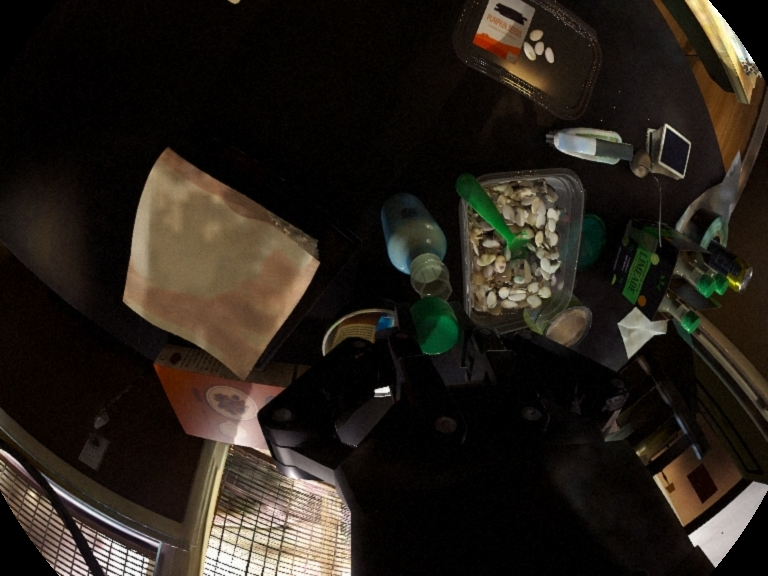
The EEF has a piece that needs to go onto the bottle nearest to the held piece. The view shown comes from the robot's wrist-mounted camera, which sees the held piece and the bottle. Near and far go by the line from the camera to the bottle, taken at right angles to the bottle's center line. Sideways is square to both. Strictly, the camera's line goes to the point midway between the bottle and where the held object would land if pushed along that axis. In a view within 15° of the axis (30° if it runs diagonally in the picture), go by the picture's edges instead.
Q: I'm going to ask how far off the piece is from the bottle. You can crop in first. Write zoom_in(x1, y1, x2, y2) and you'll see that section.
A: zoom_in(380, 260, 480, 360)
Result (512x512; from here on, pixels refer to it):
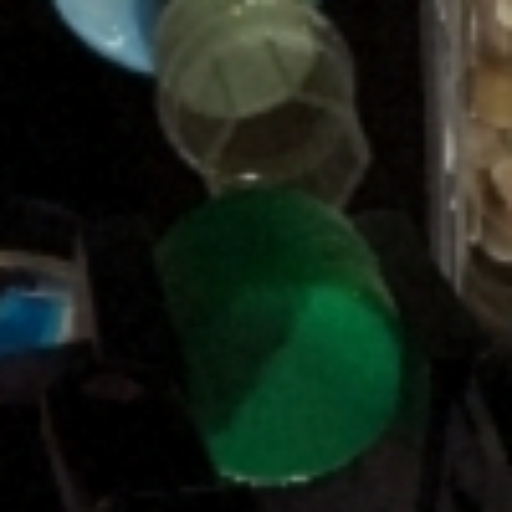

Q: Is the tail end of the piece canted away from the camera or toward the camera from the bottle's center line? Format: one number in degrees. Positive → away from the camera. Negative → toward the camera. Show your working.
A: If it were straight, the piece would be seen about 39° from end-on
It's seen about 32° from end-on
Its tail end leans 39 - 32 = 7° toward the camera, so its leading end points away from the camera
=> -7

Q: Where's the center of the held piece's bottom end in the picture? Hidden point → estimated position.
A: x=255, y=291

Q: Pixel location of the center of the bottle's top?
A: x=287, y=164

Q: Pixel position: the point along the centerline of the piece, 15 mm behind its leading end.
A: x=281, y=366

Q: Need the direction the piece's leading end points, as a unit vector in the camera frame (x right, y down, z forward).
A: [-0.04, -0.41, 0.91]

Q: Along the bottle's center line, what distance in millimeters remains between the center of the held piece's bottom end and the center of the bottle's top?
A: 21.4 mm

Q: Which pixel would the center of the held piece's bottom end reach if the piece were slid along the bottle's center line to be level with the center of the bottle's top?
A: x=219, y=183

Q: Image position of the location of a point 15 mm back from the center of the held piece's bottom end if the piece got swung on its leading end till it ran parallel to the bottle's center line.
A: x=284, y=381
